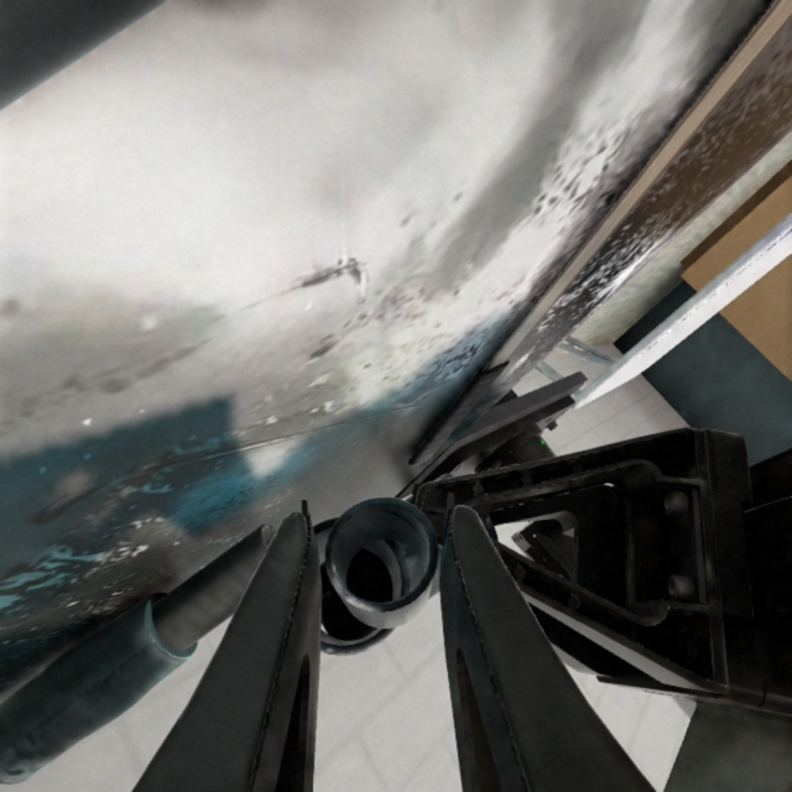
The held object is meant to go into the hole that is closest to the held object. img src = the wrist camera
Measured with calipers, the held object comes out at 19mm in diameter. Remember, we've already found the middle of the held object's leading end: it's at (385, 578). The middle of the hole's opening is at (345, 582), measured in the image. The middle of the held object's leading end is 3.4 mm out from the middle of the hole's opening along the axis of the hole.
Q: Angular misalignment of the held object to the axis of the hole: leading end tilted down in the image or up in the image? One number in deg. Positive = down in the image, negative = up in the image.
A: 6
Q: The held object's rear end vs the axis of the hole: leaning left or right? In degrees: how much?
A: left, 5°
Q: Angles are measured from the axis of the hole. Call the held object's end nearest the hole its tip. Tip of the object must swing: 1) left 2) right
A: 1
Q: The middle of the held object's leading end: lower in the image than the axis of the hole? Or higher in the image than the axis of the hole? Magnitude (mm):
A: higher, 0.4 mm
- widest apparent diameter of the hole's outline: 121 px
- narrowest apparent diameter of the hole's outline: 113 px
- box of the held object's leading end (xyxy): [340, 533, 431, 629]
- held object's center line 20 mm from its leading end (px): (382, 556)
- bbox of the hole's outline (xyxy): [287, 524, 401, 645]
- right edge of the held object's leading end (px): (431, 578)
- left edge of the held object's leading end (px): (339, 579)
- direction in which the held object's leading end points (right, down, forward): [0.01, 0.51, 0.86]
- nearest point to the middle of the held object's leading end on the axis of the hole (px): (344, 580)
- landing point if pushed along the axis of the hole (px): (385, 580)
